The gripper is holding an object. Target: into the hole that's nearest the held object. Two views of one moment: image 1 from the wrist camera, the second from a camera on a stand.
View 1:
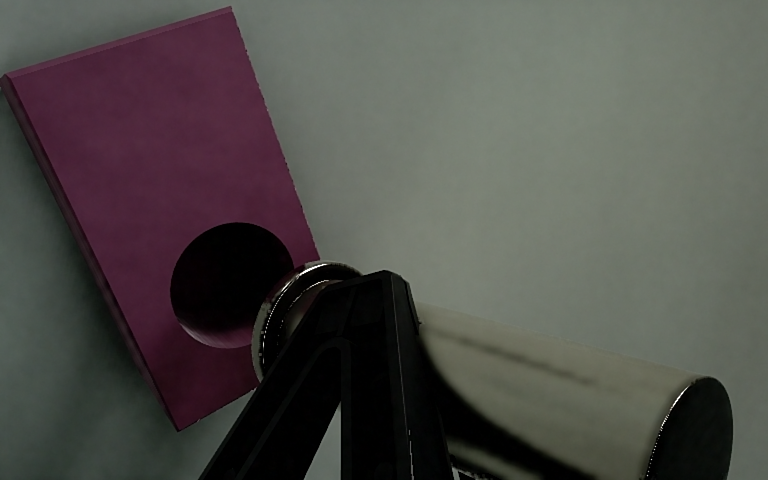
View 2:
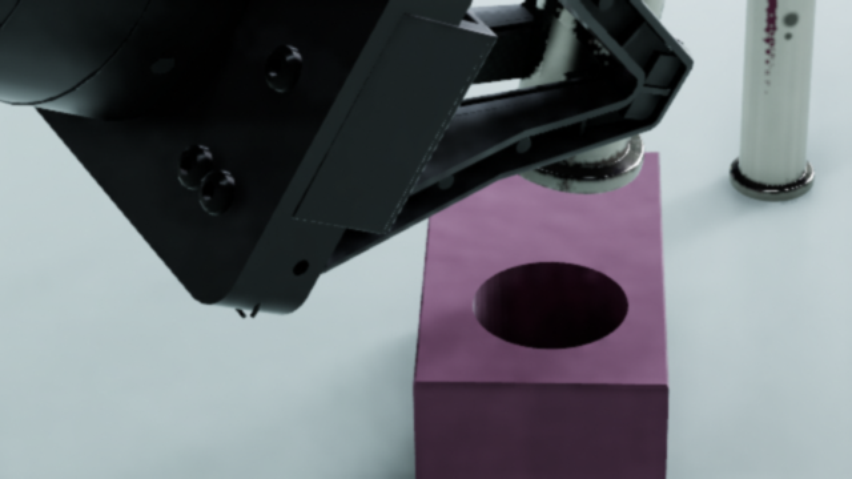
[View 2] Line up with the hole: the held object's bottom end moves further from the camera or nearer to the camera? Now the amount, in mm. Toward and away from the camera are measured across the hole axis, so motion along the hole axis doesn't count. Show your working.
View 2: leading end at (565, 150), hole at (550, 304)
View 1: leading end at (315, 333), hole at (235, 286)
Let g be the gap along the axis, d the offset away from view 2's camera, and s the offset to the right in view 2
s ≈ 2.4 mm
In view 2 it looks 25.3 mm out along the axis: 0.83 g + 0.56 d = 25.3
In view 1 it looks 15.6 mm out along the axis: 0.39 g - 0.79 d + 0.47 s = 15.6
Solving: g = 32.1 mm, d = -2.5 mm
Final answer: Further, 2.5 mm
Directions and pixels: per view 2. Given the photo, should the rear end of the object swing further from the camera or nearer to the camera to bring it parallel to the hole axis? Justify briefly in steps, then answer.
If it were straight, the object would be seen about 59° from end-on
It's seen about 57° from end-on
Its rear end leans 59 - 57 = 2° nearer to the camera, so its leading end points further from the camera
Final answer: Further
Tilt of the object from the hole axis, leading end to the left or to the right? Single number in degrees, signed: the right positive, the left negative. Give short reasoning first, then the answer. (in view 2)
Leading end at (565, 150)
20 mm back along its center line: (589, 48)
If it were straight, that would be at (566, 44)
The difference has a component of 23.3 px to the right
At about 6.24 px/mm, that's 23.3 / 6.24 = 3.7 mm
Its rear end leans asin(3.7 / 20) = 11° that way, so its leading end points to the left
Final answer: -11
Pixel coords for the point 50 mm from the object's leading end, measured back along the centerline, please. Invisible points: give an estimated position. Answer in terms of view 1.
(568, 427)
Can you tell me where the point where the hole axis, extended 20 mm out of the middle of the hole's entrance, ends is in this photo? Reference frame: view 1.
(271, 310)
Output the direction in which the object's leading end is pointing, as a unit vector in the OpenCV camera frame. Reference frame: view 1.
[-0.66, -0.12, 0.74]
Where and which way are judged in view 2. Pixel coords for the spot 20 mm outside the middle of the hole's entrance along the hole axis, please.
(550, 205)
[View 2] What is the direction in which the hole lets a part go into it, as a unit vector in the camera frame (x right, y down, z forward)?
[0.02, 0.84, 0.54]
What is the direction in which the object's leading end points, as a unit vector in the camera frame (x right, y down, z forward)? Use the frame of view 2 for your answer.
[-0.16, 0.80, 0.57]
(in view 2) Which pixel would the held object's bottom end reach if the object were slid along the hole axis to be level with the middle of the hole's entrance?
(564, 312)
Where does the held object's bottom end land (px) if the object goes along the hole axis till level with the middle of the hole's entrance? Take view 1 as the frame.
(250, 291)
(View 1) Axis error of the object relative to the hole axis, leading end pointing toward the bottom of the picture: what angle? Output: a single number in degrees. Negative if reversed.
1
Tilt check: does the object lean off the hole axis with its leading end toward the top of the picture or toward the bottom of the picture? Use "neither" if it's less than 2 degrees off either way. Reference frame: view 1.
neither
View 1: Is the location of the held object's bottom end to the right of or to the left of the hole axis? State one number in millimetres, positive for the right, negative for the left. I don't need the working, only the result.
3.1
